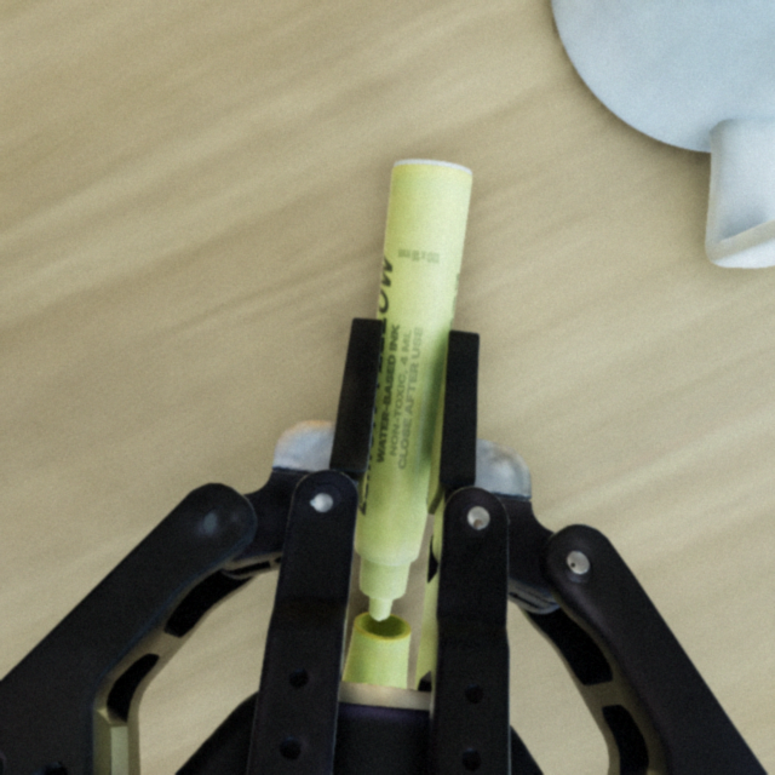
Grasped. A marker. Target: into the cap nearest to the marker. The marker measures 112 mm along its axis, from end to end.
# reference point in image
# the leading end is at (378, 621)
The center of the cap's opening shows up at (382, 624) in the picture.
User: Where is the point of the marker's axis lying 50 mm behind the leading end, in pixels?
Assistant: (401, 431)
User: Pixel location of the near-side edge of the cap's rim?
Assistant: (381, 636)
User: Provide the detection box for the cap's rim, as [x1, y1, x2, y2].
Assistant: [359, 613, 405, 636]
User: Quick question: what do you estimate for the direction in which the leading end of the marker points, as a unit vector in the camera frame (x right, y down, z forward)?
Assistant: [-0.11, 0.98, 0.16]
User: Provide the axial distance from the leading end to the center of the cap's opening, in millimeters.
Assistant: 5.4 mm
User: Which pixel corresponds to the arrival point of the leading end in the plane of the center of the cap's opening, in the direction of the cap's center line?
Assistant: (375, 641)
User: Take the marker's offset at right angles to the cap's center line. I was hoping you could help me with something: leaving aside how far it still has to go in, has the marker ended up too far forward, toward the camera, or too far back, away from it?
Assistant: forward
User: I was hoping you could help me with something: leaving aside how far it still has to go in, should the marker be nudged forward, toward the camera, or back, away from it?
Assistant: back
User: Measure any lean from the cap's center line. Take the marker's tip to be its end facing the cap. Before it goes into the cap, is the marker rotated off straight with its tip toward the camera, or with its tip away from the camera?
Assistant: It's rotated with its tip away from the camera.
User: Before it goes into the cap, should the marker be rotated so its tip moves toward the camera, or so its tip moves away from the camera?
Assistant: It should be rotated so its tip moves toward the camera.
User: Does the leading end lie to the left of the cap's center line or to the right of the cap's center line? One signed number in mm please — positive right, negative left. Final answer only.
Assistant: -1.3
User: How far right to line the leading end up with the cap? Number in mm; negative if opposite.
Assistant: 1.3
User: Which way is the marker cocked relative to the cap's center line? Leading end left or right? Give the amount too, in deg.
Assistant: Right, 1°
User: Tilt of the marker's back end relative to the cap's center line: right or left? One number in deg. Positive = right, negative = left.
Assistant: -1
